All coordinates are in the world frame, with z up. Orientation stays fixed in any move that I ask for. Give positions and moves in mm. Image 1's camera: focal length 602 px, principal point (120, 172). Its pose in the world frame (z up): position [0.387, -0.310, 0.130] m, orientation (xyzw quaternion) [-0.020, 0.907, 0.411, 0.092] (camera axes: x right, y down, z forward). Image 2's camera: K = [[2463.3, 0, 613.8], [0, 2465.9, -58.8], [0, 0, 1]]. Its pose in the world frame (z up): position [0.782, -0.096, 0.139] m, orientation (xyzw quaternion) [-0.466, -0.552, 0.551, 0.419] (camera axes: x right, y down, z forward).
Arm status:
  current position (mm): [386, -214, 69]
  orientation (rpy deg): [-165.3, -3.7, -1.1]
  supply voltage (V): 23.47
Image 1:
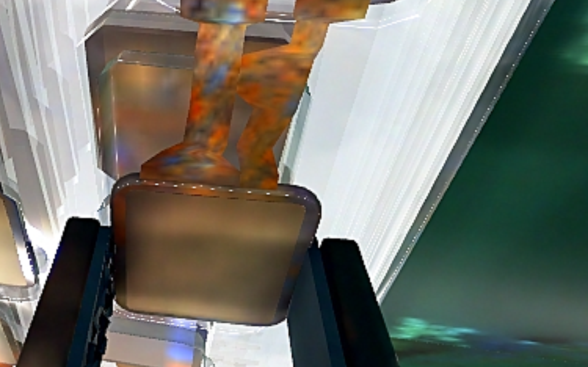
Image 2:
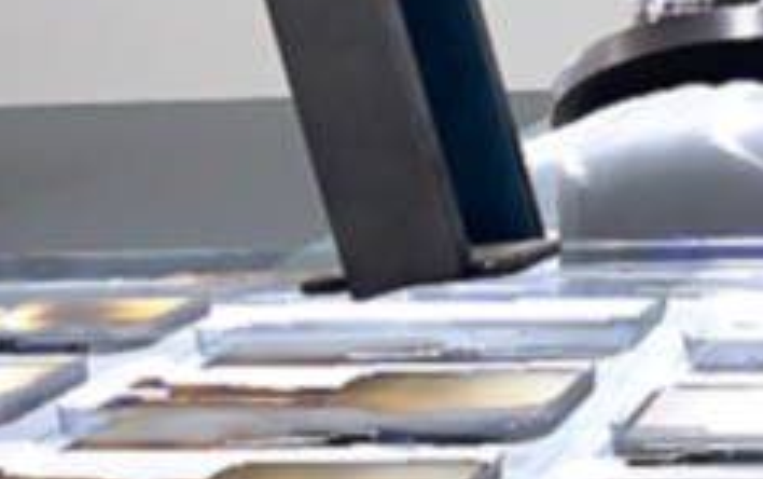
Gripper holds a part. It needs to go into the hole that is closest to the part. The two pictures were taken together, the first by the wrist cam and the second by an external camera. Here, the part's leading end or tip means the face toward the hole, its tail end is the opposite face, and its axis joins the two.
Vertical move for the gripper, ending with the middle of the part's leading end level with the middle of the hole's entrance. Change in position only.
[0, 0, -5]
